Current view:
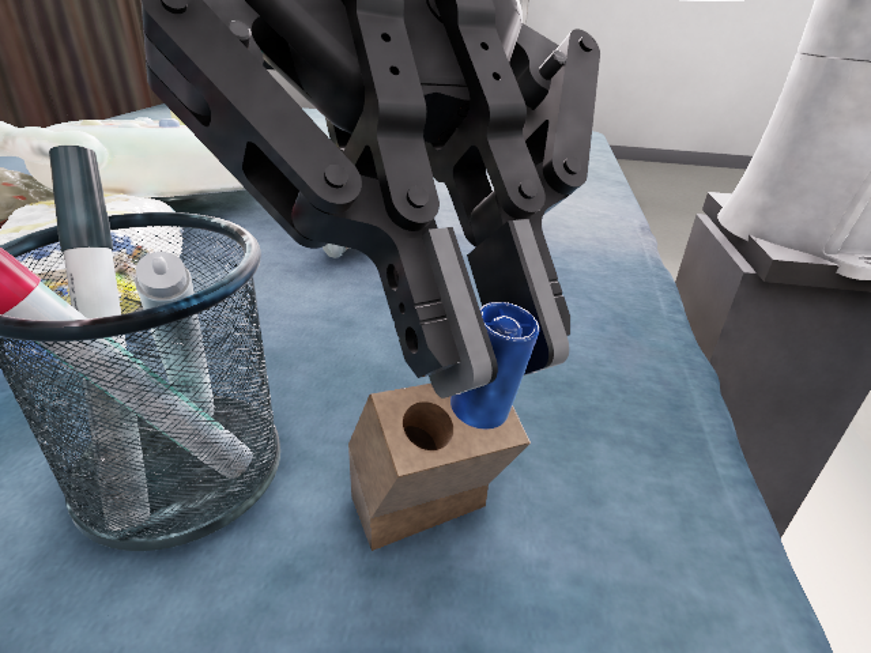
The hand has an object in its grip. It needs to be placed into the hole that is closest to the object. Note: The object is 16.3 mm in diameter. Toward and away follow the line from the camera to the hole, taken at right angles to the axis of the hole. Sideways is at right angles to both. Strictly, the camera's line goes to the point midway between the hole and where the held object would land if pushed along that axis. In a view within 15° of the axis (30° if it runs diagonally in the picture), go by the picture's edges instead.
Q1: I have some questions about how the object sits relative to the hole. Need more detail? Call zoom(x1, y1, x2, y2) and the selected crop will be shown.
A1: zoom(270, 240, 590, 560)
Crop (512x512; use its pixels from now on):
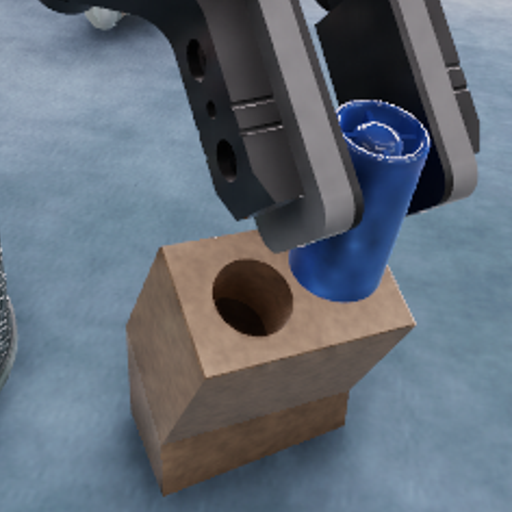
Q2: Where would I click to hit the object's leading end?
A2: [334, 266]
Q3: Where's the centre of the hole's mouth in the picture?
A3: [253, 296]
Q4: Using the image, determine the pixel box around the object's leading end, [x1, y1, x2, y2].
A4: [288, 232, 380, 303]
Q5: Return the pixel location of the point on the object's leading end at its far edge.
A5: [353, 240]
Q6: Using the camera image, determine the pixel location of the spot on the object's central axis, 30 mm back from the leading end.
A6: [381, 130]
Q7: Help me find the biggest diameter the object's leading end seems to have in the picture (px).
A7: 96 px
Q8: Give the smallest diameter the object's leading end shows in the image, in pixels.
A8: 67 px
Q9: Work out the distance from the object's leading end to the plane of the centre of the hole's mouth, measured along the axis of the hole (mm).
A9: 31.8 mm
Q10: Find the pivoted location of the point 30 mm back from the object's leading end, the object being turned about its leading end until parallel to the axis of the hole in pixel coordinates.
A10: [410, 167]
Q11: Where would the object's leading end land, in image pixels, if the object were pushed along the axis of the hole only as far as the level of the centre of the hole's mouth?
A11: [275, 343]
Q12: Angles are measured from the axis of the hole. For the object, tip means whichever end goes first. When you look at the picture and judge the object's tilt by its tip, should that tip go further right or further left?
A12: The tip should go further left.
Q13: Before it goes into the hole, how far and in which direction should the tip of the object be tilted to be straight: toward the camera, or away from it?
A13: 8° away from the camera
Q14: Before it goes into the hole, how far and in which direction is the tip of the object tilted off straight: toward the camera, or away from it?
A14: 8° toward the camera
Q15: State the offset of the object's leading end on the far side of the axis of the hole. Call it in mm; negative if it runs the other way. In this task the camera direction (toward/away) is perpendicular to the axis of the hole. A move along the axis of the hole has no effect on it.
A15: -5.7
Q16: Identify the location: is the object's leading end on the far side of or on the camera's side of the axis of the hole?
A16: Camera's side
